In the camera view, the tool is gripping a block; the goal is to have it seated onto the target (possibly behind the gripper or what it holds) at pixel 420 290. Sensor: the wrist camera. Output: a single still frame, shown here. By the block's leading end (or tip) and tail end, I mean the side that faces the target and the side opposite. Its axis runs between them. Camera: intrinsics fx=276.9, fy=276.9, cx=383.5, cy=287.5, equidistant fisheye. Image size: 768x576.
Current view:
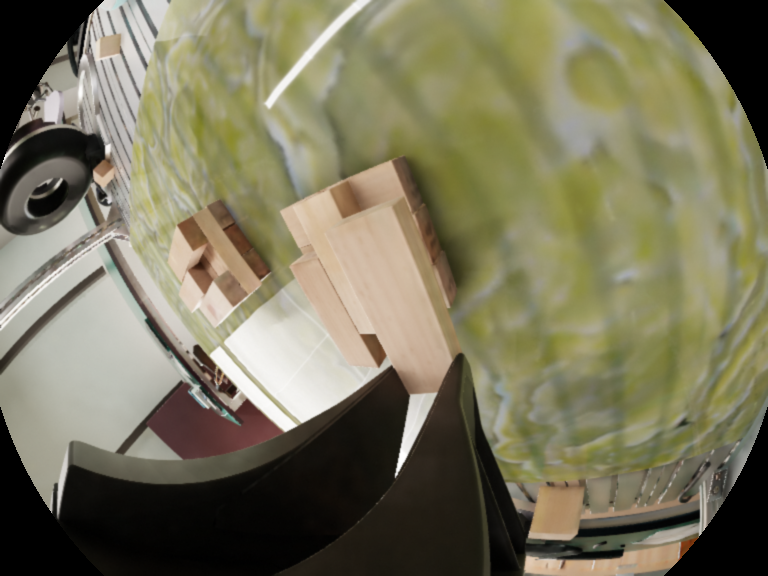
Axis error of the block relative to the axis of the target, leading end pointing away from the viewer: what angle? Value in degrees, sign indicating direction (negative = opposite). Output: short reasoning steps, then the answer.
If it were straight, the block would be seen about 43° from end-on
It's seen about 35° from end-on
Its tail end leans 43 - 35 = 8° toward the viewer, so its leading end points away from the viewer
Answer: +8
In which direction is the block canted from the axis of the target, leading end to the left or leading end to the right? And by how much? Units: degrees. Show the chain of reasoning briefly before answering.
Leading end at (411, 299)
10 mm back along its center line: (405, 314)
If it were straight, that would be at (401, 315)
The difference has a component of 2.8 px to the right
At about 2.85 px/mm, that's 2.8 / 2.85 = 1.0 mm
Its tail end leans asin(1.0 / 10) = 6° that way, so its leading end points to the left
Answer: left, 6 degrees
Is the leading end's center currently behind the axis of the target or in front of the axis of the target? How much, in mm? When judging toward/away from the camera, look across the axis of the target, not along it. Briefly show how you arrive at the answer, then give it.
Leading end at (411, 299), target at (420, 290)
Gap along the axis ≈ 24.7 mm
Pushed straight on, it lands at (431, 267)
Its miss has a component of 25.2 px toward the viewer
Scale that way ≈ 1.71 px/mm
Offset = 25.2 / 1.71 = 14.7 mm
Answer: in front, 14.7 mm
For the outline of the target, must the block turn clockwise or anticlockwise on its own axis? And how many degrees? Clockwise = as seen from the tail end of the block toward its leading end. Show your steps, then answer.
Across its leading end, its midline runs from (383, 305) to (441, 292)
Matched to the target, that would run from (383, 304) to (442, 293)
So it's rolled about 2° anticlockwise
Answer: clockwise, 2 degrees
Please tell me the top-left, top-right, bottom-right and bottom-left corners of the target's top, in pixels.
(389, 271), (436, 264), (451, 308), (406, 311)
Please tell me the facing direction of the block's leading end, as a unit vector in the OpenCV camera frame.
[0.29, -0.50, 0.82]
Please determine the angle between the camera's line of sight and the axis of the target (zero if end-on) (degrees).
40 degrees
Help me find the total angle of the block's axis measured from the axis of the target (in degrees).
10 degrees
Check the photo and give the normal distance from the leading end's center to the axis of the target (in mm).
14.8 mm
